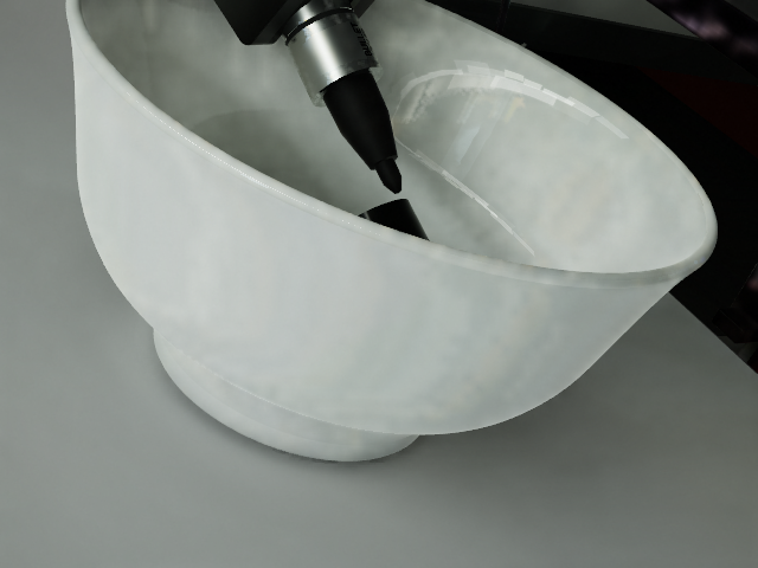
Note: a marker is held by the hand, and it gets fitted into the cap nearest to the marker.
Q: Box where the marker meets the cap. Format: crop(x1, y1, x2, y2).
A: crop(290, 60, 480, 250)
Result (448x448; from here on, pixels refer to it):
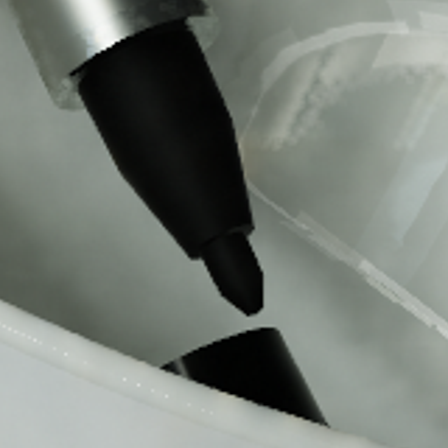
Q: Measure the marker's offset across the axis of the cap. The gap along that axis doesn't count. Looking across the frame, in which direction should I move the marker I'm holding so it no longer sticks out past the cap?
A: To the left.
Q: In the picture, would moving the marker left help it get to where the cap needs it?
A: Yes
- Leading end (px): (256, 314)
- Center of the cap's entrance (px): (195, 370)
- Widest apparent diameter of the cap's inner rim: 161 px
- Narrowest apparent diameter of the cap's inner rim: 32 px
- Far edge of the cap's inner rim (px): (203, 384)
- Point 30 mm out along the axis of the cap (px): (48, 56)
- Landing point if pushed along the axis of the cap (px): (265, 332)
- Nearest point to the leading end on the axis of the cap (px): (187, 352)
